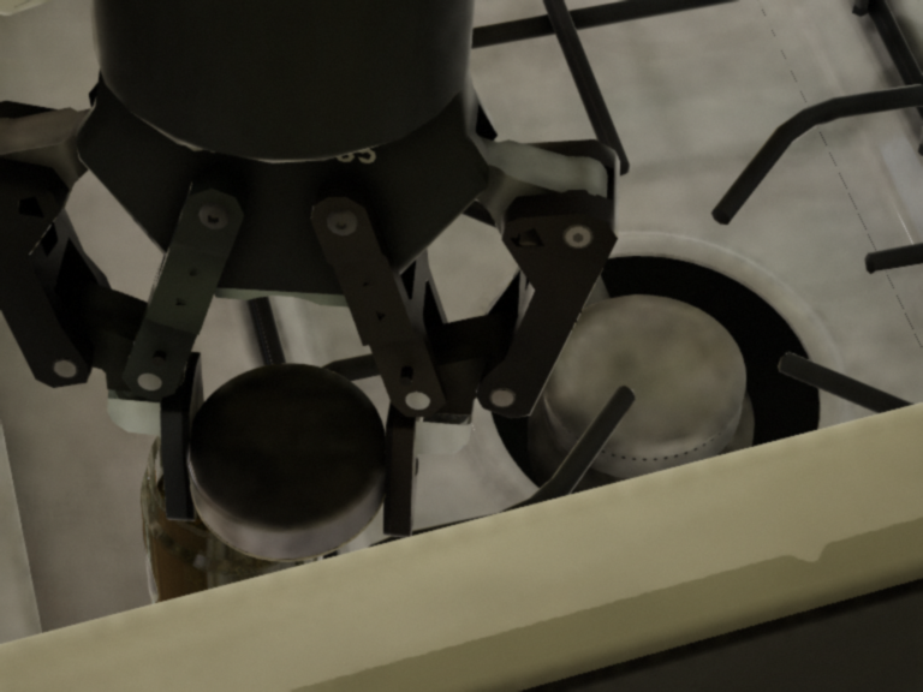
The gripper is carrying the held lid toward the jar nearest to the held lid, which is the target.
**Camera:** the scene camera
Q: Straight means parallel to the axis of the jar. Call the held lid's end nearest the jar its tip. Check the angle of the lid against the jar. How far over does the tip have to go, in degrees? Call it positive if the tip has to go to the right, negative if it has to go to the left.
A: -3.8°

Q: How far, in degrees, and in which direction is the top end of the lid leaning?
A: 3.8° to the left

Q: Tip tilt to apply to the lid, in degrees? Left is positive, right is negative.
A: +3.8°

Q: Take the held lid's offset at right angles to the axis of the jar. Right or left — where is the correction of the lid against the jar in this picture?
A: Left

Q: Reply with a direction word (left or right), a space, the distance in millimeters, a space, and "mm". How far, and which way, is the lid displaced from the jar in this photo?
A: right 13.6 mm

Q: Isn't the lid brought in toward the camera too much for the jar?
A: Yes

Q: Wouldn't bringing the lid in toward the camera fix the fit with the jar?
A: No
